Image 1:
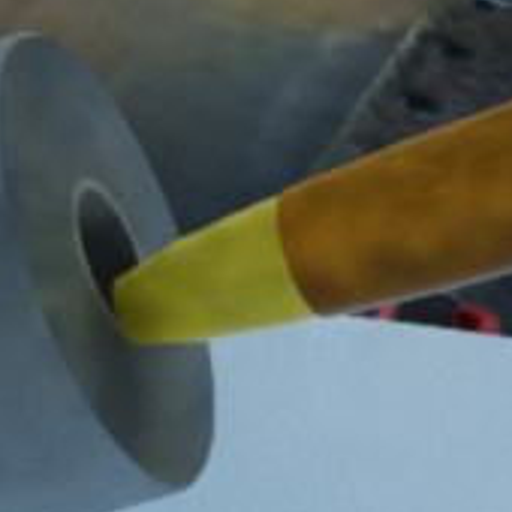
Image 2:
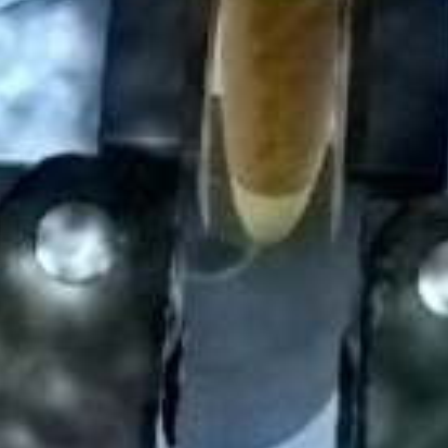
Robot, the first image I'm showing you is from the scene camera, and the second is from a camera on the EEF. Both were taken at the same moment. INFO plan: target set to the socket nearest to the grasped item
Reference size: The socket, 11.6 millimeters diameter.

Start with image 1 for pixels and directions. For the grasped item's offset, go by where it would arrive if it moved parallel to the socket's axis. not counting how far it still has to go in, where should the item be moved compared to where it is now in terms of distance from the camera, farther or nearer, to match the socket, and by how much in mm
farther, 6 mm

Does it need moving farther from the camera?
Yes.

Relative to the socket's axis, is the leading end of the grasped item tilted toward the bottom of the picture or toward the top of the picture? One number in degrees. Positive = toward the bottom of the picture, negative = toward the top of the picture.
-1

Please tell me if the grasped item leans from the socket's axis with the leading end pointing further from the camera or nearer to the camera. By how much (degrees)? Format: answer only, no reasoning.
1 deg further
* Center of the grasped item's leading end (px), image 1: (123, 313)
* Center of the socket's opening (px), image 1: (113, 261)
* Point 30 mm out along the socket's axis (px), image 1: (476, 137)
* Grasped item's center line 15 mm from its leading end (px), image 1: (307, 253)
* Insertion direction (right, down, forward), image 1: [-0.94, 0.29, 0.20]
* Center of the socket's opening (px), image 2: (204, 227)
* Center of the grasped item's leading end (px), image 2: (268, 225)
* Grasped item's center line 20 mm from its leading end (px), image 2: (275, 129)
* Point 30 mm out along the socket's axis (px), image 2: (200, 76)
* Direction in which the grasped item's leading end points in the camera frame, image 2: [-0.03, 0.52, 0.85]
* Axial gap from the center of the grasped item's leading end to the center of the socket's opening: 1 mm
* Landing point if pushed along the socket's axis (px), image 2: (268, 231)
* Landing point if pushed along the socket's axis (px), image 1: (106, 319)
